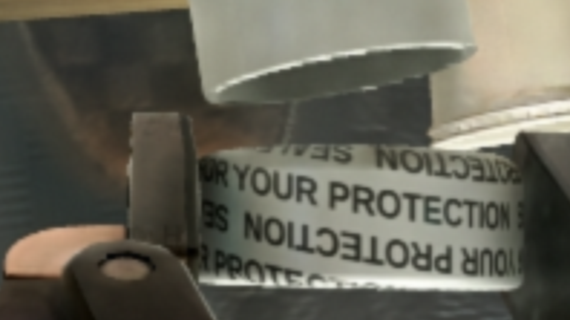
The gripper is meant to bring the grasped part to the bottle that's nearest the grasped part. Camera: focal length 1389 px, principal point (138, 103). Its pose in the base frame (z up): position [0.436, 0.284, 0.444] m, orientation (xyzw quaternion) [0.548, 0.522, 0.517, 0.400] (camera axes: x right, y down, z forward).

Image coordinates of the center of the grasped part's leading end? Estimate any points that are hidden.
(352, 158)

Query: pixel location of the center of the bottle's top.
(339, 77)

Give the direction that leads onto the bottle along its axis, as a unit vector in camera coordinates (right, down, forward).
[-0.15, -0.98, 0.15]

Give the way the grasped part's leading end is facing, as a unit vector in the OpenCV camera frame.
[0.02, -0.99, 0.12]

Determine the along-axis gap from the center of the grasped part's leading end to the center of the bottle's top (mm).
9 mm

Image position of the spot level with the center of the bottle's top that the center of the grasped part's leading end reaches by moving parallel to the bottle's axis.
(339, 84)

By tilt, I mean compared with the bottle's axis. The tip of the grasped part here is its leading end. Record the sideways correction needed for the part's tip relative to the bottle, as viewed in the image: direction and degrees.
Left, 10°

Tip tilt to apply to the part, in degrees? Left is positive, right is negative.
+10°

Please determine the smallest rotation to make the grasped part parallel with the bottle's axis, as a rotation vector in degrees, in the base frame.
[-10, -2, 0]

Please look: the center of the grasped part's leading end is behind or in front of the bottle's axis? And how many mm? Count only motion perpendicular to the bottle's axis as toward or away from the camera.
Can't tell exactly from this view: somewhere between 1 mm behind and 12 mm behind. I'd look again from closer, or from another side.

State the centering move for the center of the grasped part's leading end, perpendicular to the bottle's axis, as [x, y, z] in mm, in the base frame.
[-6.2, -1.4, 0.0]

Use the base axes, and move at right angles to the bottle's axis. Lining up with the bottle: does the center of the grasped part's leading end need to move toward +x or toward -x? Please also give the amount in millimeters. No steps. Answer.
-x, 6 mm

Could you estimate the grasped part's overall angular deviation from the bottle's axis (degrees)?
10°
